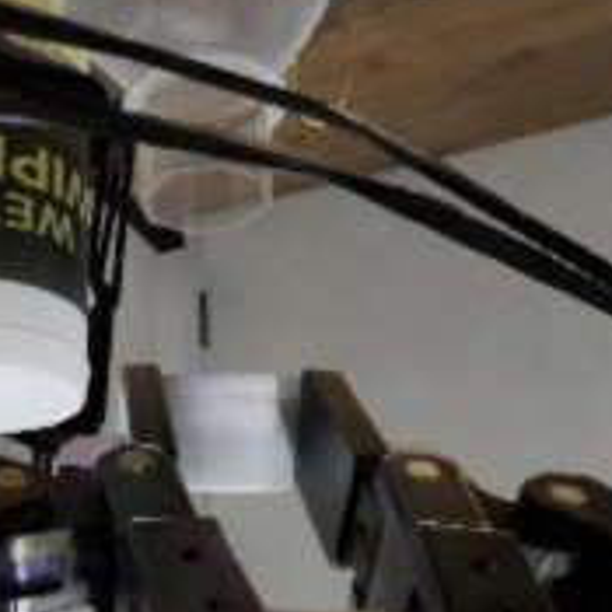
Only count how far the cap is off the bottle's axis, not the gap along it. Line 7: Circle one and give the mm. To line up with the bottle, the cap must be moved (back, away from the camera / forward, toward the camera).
Forward, toward the camera, 13.3 mm

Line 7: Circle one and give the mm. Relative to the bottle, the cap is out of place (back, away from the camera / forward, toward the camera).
Back, away from the camera, 13.3 mm

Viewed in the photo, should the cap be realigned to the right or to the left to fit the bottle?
Left

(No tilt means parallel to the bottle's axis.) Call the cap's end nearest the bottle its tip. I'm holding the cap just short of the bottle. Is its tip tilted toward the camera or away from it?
Toward the camera.

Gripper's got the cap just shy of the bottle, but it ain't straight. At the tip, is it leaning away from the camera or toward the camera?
Toward

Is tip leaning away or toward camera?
toward
